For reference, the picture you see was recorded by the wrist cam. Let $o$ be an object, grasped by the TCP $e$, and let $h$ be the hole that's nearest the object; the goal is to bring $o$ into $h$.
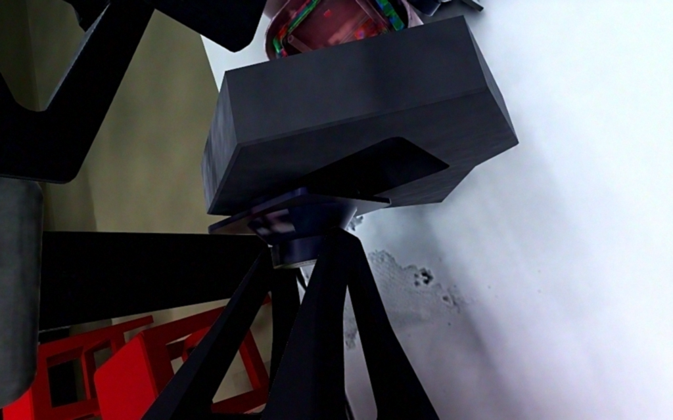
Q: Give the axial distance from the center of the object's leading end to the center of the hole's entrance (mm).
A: 1 mm

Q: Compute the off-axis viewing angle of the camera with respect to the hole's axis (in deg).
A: 74 deg

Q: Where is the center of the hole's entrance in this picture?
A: (361, 180)

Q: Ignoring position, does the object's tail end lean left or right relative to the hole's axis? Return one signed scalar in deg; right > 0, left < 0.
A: -2

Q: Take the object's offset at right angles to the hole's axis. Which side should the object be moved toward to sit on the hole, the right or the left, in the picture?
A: right

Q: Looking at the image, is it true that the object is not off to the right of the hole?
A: Yes

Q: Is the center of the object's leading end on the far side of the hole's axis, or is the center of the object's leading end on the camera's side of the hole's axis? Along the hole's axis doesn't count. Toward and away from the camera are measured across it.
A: far side

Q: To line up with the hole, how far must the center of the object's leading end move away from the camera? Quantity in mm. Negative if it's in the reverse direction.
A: -8

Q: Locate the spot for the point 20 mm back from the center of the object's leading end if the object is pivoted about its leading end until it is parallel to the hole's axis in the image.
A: (310, 250)

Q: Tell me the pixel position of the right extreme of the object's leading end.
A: (358, 190)

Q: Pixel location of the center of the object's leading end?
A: (300, 201)

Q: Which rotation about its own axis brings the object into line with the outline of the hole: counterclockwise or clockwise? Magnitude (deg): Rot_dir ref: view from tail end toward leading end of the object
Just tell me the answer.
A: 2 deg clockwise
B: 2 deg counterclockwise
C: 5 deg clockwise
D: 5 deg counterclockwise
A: C

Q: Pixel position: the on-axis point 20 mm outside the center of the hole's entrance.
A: (374, 232)

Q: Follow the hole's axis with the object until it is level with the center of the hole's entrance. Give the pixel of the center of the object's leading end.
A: (299, 199)

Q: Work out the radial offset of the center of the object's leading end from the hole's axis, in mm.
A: 26 mm
